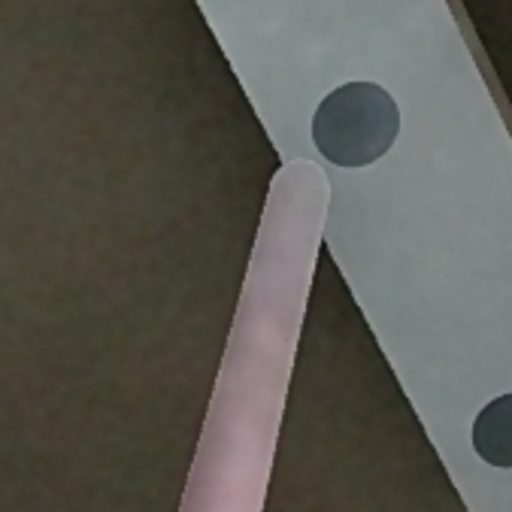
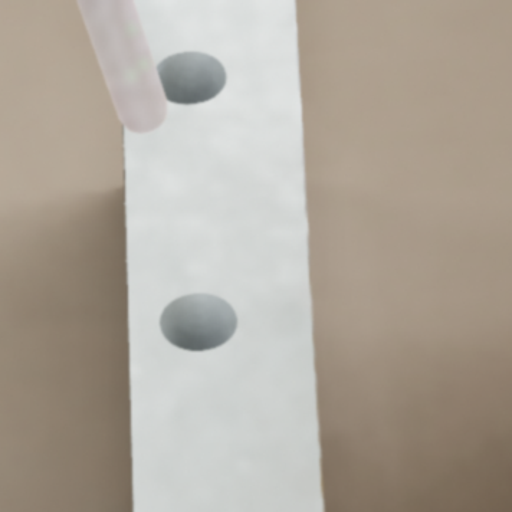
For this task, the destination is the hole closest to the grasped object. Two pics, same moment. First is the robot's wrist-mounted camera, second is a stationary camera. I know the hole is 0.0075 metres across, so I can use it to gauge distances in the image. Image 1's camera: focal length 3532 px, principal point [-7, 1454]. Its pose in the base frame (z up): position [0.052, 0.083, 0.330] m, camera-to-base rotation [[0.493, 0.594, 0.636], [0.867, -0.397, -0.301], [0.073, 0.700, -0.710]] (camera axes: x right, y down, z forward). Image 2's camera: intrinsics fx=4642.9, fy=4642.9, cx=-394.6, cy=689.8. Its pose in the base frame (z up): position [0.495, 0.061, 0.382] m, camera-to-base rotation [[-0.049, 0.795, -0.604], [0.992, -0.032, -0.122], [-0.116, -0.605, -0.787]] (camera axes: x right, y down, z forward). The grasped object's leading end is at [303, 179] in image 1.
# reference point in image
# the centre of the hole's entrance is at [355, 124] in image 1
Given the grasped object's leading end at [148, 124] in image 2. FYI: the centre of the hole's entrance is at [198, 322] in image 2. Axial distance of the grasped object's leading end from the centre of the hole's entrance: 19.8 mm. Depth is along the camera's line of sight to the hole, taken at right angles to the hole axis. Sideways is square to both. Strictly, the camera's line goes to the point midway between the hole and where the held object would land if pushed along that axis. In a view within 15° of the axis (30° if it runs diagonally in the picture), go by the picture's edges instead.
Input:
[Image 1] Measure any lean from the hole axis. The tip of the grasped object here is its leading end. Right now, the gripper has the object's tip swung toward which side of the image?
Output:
Right
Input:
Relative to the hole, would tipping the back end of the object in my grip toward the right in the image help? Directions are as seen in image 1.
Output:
Yes
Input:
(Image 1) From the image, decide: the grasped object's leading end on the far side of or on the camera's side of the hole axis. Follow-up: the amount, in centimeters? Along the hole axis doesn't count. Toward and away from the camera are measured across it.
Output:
0.69 cm to the camera's side
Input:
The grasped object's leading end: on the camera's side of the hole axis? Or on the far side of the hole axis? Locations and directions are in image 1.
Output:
camera's side
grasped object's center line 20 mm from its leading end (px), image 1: [272, 301]
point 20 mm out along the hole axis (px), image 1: [392, 232]
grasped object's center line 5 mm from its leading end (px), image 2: [134, 85]
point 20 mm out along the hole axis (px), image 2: [195, 180]
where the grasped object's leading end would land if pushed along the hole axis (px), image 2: [153, 265]
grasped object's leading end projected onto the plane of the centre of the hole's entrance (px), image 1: [271, 74]
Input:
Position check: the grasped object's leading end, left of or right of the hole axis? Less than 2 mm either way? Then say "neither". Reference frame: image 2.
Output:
left
